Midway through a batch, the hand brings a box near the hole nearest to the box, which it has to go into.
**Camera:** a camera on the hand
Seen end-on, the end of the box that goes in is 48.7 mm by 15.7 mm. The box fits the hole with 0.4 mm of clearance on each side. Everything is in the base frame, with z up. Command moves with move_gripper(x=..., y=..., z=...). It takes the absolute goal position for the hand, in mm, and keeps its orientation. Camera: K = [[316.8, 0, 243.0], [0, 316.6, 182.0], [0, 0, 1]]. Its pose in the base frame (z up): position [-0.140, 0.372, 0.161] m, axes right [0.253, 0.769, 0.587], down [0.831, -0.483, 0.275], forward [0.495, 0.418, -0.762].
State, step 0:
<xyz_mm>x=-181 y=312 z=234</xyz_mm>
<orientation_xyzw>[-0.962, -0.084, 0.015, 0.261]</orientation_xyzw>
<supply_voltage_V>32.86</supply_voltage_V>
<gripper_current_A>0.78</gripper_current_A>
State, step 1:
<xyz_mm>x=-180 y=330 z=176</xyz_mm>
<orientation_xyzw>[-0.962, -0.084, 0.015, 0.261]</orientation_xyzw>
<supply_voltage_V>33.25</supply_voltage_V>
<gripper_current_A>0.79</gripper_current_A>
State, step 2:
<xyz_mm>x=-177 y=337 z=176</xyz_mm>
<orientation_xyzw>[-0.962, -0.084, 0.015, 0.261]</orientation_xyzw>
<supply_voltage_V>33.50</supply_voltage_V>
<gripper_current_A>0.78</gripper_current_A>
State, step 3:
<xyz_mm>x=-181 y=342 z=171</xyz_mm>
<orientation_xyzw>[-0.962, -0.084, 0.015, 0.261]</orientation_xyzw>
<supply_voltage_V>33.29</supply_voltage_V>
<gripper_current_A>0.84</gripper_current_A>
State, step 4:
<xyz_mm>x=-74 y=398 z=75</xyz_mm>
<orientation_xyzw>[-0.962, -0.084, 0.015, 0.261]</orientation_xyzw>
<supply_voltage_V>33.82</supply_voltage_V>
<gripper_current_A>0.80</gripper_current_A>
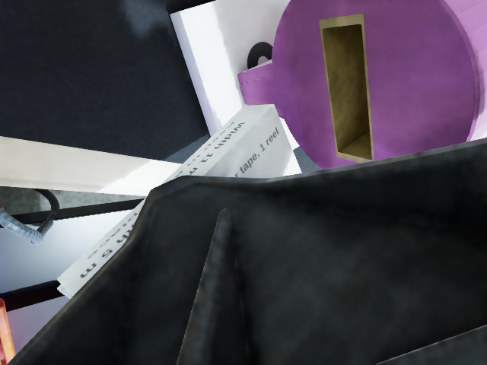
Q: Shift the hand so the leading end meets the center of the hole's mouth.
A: move_gripper(x=-93, y=418, z=96)
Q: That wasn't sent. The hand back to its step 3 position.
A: move_gripper(x=-181, y=342, z=171)
